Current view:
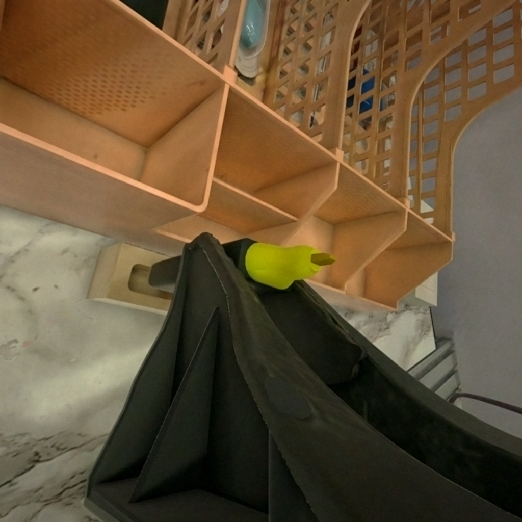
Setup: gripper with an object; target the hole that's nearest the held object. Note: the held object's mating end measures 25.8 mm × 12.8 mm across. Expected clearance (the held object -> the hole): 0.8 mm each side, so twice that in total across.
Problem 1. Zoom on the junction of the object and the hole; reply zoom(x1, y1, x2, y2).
zoom(100, 150, 320, 370)
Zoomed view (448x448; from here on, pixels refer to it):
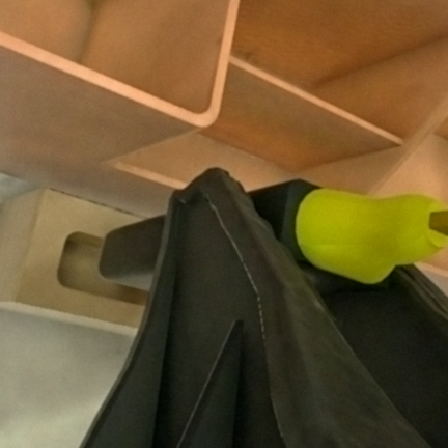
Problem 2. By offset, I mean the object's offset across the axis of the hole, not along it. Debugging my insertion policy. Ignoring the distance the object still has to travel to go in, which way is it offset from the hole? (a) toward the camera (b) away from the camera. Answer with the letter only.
b
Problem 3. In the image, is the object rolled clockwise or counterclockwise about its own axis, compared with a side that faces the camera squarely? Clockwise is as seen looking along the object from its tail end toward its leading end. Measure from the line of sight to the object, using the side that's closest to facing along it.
Clockwise
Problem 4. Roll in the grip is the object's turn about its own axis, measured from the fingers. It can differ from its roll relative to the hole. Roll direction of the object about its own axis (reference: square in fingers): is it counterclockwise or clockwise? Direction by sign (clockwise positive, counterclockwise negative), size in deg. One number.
1.2
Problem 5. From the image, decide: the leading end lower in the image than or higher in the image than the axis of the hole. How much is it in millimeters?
0.3 mm higher
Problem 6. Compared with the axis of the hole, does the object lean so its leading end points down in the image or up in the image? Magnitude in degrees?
0.8° down
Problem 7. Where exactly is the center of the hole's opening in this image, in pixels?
(113,270)
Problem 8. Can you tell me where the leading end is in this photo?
(144,265)
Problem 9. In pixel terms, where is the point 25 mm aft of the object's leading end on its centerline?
(196,258)
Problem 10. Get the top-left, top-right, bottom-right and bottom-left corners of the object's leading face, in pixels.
(103,228), (192,254), (182,300), (91,277)
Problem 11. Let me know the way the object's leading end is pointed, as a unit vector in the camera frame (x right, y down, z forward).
[-0.65, 0.11, 0.75]
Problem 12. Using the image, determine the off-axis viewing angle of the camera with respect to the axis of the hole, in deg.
24.0
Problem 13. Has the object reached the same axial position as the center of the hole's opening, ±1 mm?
No
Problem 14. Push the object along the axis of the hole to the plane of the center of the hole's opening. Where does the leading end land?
(123,267)
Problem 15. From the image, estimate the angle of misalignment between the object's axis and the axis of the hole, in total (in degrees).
0.8
